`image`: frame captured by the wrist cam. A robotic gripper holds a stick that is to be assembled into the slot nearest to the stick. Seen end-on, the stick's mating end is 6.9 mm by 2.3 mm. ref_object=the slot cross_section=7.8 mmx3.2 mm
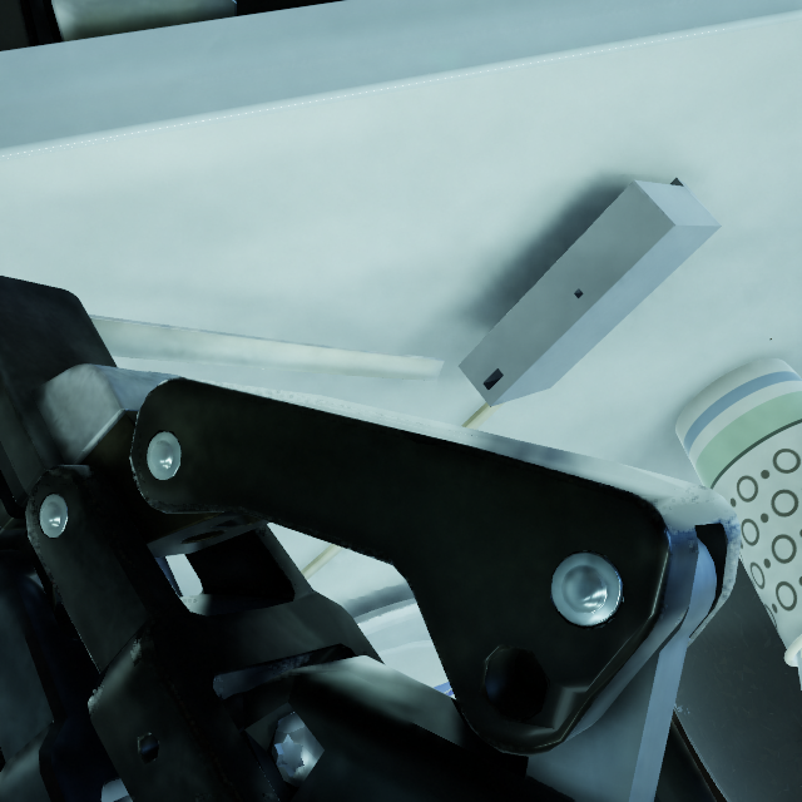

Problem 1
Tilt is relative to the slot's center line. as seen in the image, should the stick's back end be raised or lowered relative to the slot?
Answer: it should be lowered.
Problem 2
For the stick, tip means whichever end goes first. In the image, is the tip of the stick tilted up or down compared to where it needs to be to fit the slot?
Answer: down
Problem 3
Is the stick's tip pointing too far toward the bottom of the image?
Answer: Yes
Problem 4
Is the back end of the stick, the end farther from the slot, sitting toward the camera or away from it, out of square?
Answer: Toward the camera
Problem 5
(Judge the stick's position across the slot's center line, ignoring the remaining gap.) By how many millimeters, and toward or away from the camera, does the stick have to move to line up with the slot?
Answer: 2.2 mm away from the camera.
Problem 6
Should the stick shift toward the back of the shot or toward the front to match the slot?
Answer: Toward the back
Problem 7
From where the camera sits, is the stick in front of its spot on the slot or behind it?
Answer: in front
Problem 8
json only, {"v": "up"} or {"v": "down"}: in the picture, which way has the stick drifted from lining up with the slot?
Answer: {"v": "up"}
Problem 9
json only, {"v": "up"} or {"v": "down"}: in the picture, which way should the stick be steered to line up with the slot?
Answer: {"v": "down"}
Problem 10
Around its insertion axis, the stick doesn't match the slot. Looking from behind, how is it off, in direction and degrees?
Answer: Counter-clockwise by 26°
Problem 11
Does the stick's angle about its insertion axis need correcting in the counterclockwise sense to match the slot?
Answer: No.
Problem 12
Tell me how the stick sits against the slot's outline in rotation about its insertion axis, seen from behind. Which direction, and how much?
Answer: Counterclockwise, 26 degrees
